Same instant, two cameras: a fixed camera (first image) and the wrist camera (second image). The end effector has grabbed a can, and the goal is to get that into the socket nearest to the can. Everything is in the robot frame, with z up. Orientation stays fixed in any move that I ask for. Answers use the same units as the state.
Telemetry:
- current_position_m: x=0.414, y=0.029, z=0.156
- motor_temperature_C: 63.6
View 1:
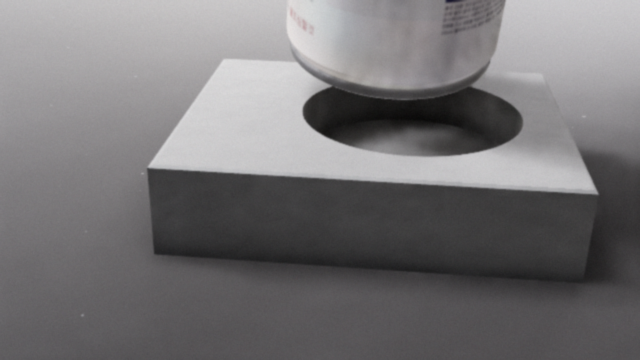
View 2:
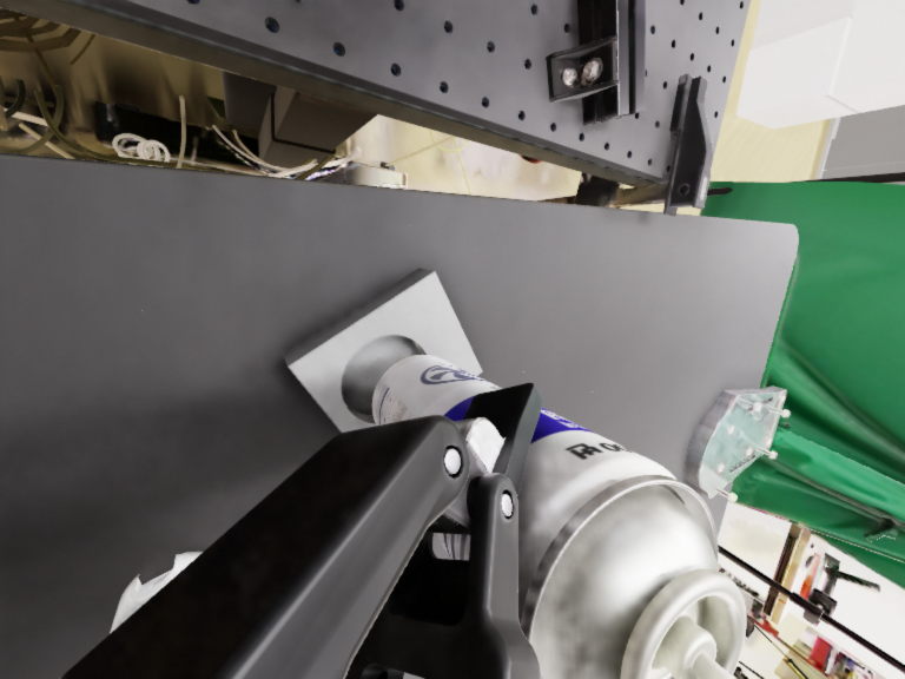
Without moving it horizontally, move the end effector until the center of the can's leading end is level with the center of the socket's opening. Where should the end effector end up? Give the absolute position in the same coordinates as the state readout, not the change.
x=0.414, y=0.029, z=0.143

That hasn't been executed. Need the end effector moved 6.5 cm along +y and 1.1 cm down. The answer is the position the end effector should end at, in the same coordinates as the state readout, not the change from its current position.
x=0.414, y=0.094, z=0.145
